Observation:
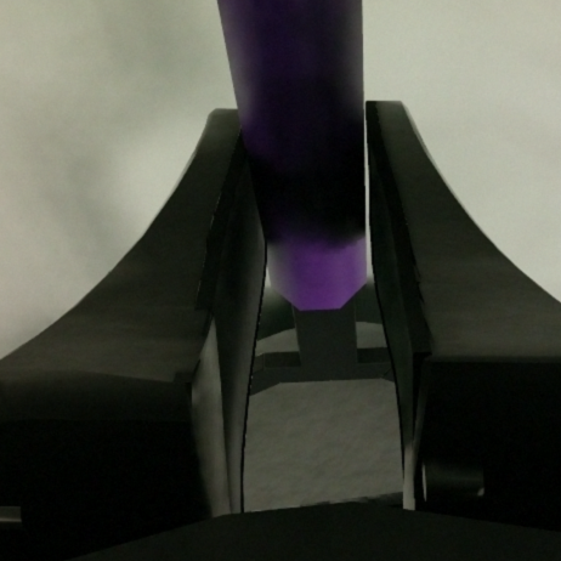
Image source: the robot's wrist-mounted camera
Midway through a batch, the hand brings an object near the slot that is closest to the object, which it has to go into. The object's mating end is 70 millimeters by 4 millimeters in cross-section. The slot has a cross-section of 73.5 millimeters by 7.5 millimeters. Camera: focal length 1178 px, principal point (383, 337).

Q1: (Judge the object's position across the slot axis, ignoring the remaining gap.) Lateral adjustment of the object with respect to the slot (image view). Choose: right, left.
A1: Right

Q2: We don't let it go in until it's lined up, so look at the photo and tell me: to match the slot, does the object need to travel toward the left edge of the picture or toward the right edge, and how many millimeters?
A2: Toward the right edge, 2 mm

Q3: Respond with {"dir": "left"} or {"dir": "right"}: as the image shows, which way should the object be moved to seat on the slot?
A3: {"dir": "right"}

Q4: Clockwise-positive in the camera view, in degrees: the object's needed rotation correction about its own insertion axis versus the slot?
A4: -5°

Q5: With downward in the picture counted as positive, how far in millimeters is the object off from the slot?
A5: -13 mm

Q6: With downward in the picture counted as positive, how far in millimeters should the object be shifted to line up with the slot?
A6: +13 mm

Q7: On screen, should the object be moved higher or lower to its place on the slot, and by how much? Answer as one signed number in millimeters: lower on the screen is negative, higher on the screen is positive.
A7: -13 mm
